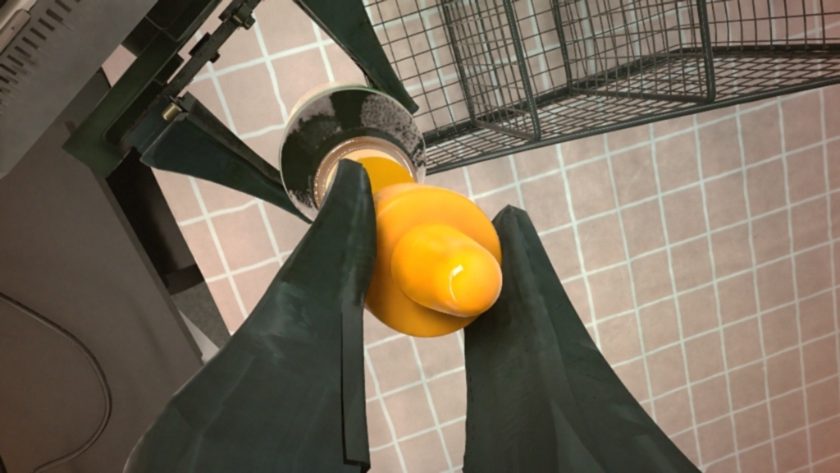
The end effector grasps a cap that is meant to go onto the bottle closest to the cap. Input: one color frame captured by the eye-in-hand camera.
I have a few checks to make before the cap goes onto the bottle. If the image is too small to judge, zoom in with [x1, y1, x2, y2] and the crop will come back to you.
[140, 63, 550, 473]
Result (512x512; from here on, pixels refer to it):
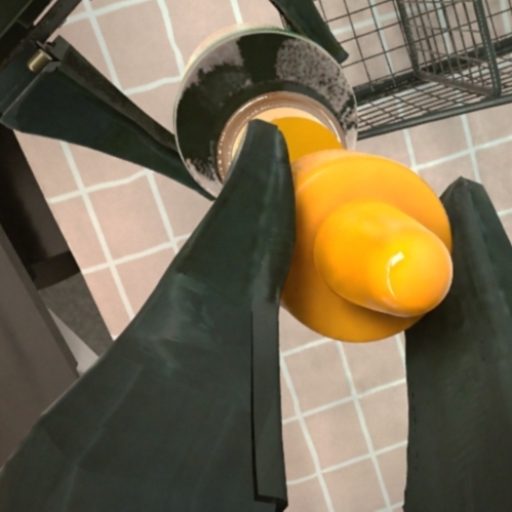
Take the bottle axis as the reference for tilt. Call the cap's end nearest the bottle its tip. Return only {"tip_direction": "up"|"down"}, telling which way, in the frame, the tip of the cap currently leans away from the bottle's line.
{"tip_direction": "down"}
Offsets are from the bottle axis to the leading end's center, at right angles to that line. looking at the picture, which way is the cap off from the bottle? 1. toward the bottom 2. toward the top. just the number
1
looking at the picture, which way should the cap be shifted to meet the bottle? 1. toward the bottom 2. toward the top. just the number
2
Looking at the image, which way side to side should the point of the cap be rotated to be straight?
Right
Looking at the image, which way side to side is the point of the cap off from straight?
Left
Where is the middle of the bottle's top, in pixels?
(292, 174)
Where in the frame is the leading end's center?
(336, 237)
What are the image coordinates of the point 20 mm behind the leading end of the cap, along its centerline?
(364, 251)
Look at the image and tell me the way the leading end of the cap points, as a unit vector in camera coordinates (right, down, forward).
[-0.23, -0.08, 0.97]
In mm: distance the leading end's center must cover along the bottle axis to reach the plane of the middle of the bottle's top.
Can't tell exactly from nearly end-on: about 26 to 44 mm. A look from the side would settle it.
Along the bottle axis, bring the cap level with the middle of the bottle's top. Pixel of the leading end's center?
(312, 193)
